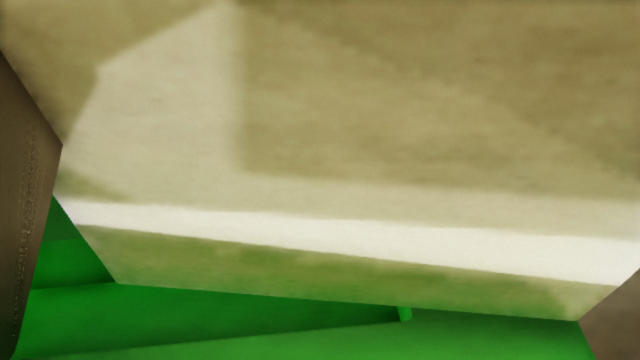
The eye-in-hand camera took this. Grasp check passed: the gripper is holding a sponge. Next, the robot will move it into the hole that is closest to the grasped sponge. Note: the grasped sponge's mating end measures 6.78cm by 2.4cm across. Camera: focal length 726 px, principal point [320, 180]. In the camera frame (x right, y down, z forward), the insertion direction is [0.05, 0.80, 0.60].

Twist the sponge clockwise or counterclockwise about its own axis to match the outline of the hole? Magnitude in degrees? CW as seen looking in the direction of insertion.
Counterclockwise, 10.3°
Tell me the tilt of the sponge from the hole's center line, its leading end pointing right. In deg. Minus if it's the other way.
1.2
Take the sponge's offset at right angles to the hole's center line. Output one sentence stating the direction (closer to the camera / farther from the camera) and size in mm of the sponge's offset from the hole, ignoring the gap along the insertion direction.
The sponge is 6.4 mm closer to the camera.
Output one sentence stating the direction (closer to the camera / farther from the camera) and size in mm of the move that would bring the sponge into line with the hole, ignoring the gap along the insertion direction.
Move it 6.4 mm farther from the camera.
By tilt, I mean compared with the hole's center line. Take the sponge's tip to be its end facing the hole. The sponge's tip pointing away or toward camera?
away
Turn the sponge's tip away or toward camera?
toward
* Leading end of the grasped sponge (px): [350, 229]
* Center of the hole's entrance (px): [188, 280]
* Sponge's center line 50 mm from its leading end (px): [371, 18]
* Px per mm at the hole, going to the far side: 4.2
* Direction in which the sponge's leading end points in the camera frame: [0.00, 0.45, 0.90]
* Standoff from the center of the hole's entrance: 12.2 mm
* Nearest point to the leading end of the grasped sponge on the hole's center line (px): [176, 224]
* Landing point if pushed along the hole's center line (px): [352, 285]
